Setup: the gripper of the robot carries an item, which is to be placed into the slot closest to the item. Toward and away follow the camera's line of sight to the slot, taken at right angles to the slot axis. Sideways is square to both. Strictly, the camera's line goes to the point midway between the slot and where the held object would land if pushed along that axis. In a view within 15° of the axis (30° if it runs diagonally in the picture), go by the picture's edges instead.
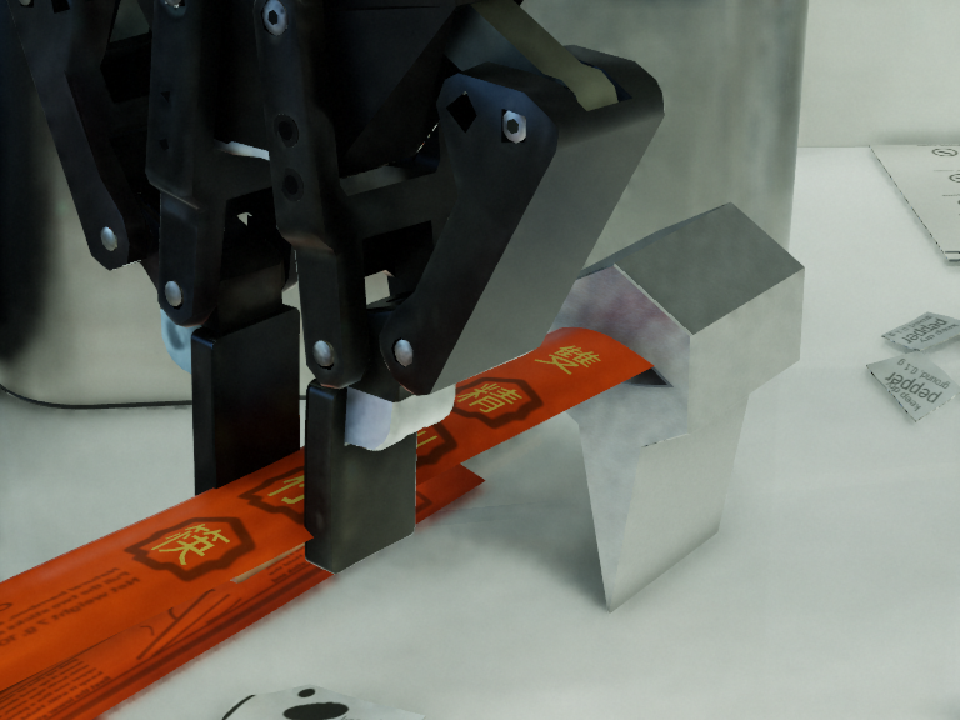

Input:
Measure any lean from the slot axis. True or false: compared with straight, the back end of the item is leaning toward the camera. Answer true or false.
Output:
false
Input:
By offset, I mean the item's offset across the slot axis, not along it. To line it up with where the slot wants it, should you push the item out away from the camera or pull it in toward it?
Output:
Push out
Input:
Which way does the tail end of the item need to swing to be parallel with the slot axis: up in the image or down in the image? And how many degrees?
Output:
3° down
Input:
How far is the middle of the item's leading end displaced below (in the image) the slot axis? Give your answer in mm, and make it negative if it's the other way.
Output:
-3.8
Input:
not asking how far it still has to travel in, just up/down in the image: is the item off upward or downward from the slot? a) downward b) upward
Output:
b
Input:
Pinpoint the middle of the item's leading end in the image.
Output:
(608, 345)
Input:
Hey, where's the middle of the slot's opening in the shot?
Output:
(612, 362)
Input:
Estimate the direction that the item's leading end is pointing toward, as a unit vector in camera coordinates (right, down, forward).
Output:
[0.66, -0.30, 0.69]
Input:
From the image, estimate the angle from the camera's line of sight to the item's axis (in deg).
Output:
43
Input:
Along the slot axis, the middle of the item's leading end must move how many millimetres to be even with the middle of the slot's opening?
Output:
2.9 mm
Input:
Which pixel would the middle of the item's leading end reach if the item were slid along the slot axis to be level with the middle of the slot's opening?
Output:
(615, 340)
